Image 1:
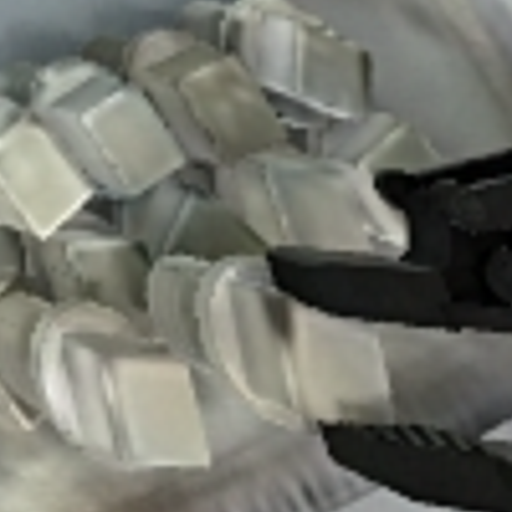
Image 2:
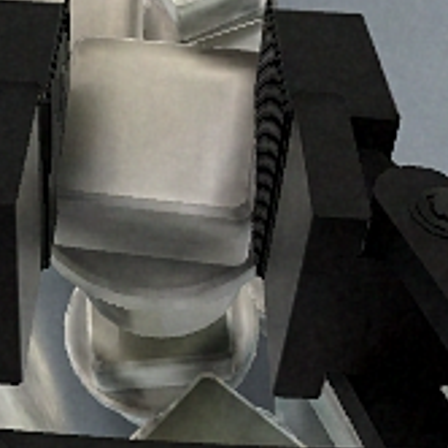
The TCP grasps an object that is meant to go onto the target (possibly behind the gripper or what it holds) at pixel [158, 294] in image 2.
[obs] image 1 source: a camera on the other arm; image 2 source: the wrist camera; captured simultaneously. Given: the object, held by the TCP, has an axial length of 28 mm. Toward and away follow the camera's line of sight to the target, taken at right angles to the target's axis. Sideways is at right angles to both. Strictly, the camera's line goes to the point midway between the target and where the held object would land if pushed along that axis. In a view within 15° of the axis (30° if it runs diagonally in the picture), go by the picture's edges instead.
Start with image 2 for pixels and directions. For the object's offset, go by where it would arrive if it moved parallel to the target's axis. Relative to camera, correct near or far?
Far
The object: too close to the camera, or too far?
Too close
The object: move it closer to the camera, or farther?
Farther
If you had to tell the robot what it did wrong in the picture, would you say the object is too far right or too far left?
I'd say it's too far right.
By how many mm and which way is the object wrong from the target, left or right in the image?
0.9 mm right
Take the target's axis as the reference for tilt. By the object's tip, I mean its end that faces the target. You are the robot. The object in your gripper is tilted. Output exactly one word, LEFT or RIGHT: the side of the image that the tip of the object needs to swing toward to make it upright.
RIGHT
